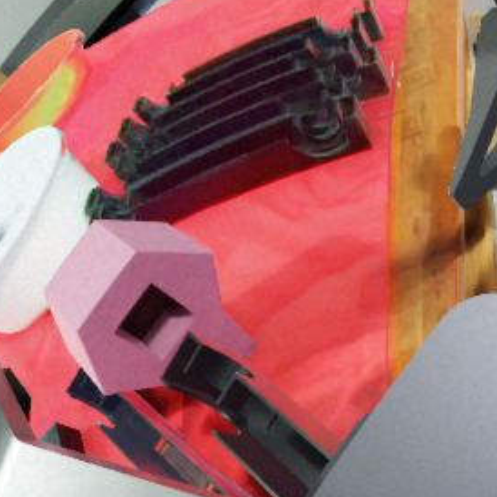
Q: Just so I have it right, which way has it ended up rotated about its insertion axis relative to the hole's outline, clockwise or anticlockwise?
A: Anticlockwise
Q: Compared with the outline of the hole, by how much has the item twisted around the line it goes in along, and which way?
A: Anticlockwise, 8°.
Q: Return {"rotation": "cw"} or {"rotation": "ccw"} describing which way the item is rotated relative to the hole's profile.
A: {"rotation": "ccw"}
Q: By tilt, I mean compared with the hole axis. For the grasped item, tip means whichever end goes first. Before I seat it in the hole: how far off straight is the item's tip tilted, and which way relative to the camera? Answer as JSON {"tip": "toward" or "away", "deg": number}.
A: {"tip": "away", "deg": 5}
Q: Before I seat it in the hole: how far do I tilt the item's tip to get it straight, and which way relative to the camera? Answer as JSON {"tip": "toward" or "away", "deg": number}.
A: {"tip": "toward", "deg": 5}
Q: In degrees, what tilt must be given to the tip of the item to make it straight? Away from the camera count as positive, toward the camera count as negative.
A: -5°
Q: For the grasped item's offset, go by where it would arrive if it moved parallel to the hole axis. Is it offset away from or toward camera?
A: Away
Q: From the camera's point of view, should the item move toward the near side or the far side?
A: Toward the near side.
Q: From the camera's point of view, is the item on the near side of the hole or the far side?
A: The far side.
